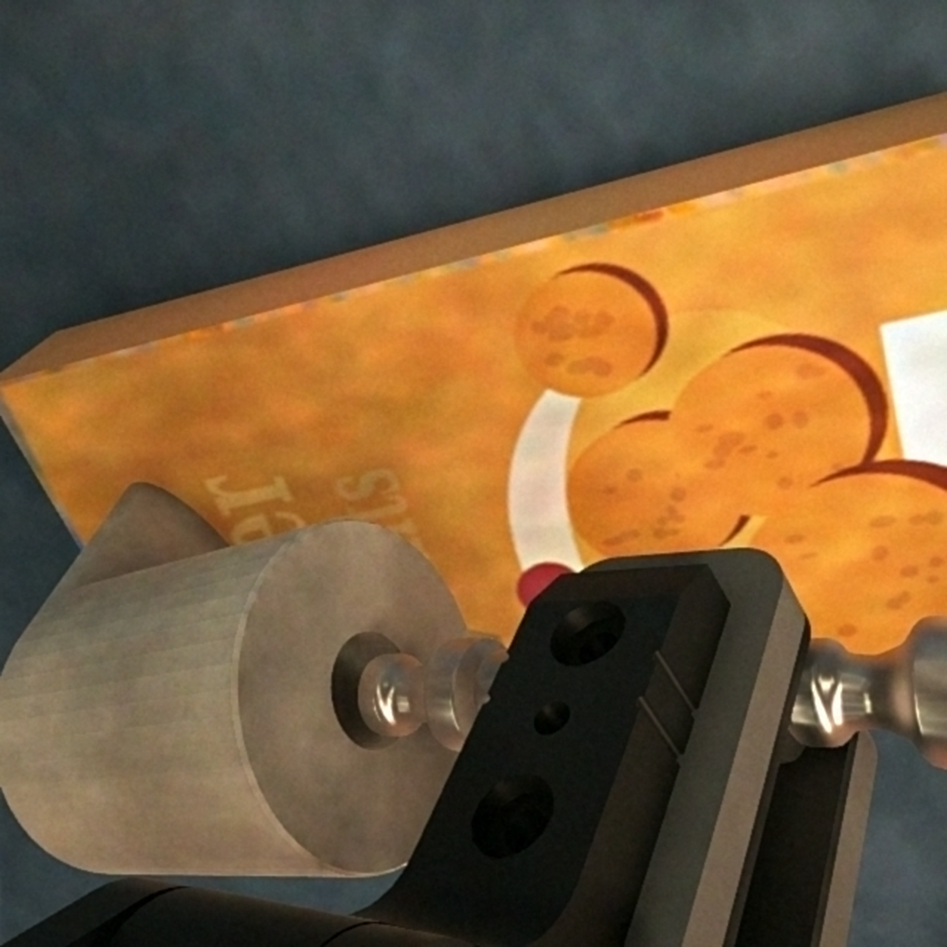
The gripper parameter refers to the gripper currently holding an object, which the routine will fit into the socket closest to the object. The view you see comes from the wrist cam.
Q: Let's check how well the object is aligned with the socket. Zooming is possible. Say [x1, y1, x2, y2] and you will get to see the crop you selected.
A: [280, 590, 510, 820]
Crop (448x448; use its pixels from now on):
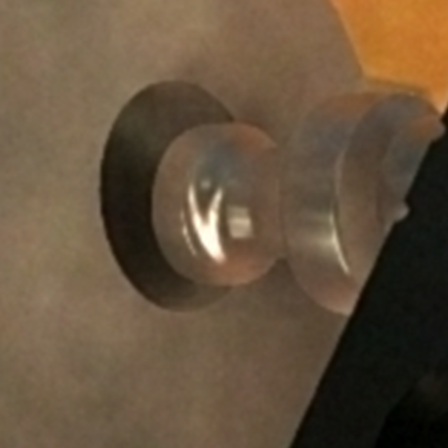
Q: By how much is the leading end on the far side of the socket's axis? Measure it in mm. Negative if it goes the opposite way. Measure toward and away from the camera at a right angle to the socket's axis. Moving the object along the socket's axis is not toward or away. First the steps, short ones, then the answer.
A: Leading end at [191, 203], socket at [181, 194]
Gap along the axis ≈ 0.6 mm
Pushed straight in, it lands at [184, 204]
Its miss has a component of 1.4 px away from the camera
Scale that way ≈ 11.7 px/mm
Offset = 1.4 / 11.7 = 0.1 mm
Answer: 0.1
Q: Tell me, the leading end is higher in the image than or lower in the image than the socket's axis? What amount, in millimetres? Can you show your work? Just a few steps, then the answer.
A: Leading end at [191, 203], socket at [181, 194]
Gap along the axis ≈ 0.6 mm
Pushed straight in, it lands at [184, 204]
Its miss has a component of 9.9 px down in the image
Scale that way ≈ 17.34 px/mm
Offset = 9.9 / 17.34 = 0.6 mm
Answer: 0.6 mm lower
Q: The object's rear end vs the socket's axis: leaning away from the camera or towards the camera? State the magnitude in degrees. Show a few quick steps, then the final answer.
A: Leading end at [191, 203]
10 mm back along its center line: [321, 202]
If it were straight, that would be at [321, 187]
The difference has a component of 0.5 px towards the camera
At about 11.41 px/mm, that's 0.5 / 11.41 = 0.0 mm
Its rear end leans asin(0.0 / 10) = 0° that way
Answer: 0°
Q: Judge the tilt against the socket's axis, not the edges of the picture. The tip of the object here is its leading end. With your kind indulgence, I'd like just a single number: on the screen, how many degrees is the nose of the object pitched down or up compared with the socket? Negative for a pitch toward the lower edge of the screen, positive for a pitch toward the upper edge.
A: +5°
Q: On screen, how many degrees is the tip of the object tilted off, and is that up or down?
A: 5°, up
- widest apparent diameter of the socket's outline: 233 px
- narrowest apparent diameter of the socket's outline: 157 px
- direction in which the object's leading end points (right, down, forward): [-0.78, 0.13, 0.61]
